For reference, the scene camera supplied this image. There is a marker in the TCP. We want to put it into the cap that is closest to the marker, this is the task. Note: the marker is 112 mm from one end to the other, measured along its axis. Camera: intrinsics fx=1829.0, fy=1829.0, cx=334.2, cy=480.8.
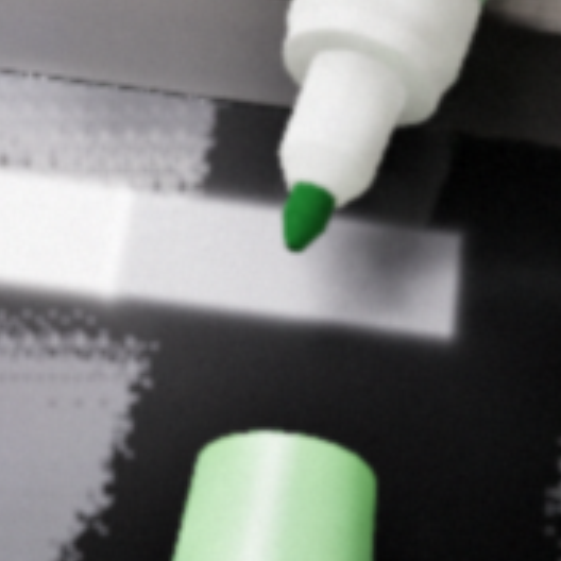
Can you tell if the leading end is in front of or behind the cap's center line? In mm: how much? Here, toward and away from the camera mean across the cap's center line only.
Behind, 1 mm

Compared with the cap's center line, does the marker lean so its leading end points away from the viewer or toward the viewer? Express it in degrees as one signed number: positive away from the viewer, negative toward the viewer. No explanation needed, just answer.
8.9

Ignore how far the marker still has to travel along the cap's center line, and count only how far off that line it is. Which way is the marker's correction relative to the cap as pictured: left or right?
Right

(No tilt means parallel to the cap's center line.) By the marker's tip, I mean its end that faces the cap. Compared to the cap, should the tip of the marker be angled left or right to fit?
Right.

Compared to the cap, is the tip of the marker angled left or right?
Left.
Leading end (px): (292, 249)
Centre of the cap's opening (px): (286, 474)
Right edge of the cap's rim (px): (367, 485)
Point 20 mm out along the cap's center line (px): (312, 280)
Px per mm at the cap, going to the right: 11.5
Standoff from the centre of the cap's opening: 24 mm
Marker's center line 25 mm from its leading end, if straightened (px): (322, 39)
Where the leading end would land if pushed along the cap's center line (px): (260, 476)
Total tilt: 15.2°
